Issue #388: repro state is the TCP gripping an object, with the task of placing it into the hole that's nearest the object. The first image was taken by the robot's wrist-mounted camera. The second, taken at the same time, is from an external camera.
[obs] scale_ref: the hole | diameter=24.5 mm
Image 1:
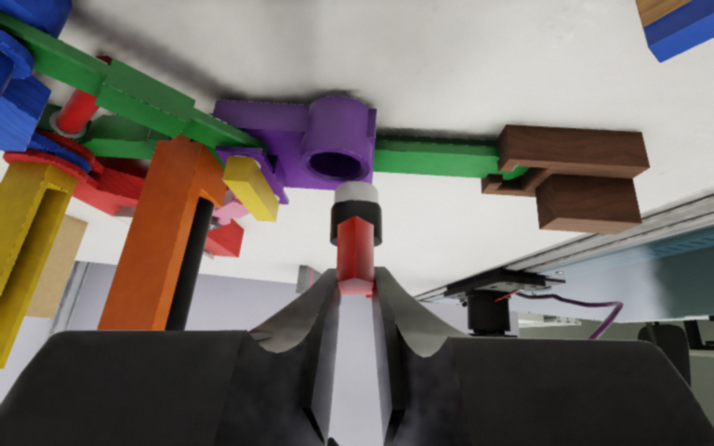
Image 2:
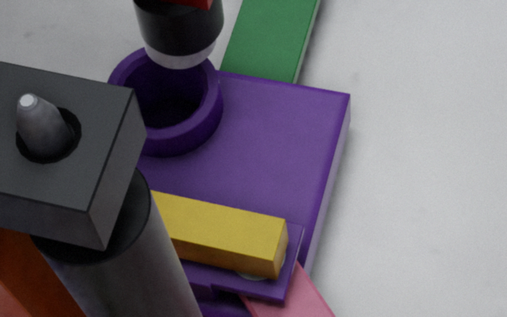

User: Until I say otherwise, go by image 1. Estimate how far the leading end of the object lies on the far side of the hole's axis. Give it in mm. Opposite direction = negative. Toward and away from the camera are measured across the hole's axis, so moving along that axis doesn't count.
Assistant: 3
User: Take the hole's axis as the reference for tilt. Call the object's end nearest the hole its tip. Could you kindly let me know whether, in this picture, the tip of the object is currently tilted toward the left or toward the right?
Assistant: The tip is tilted toward the left.
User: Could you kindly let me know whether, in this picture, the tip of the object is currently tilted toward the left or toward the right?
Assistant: The tip is tilted toward the left.
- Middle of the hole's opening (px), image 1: (334, 167)
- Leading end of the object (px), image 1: (356, 189)
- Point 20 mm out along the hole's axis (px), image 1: (330, 206)
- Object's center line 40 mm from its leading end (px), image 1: (355, 272)
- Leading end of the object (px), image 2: (181, 44)
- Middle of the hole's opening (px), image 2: (161, 89)
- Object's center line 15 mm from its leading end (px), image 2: (174, 9)
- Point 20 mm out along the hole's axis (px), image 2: (148, 49)
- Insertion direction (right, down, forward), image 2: [0.09, 0.49, 0.87]
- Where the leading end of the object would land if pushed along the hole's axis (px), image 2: (185, 61)
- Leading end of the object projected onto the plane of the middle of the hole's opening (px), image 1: (357, 173)
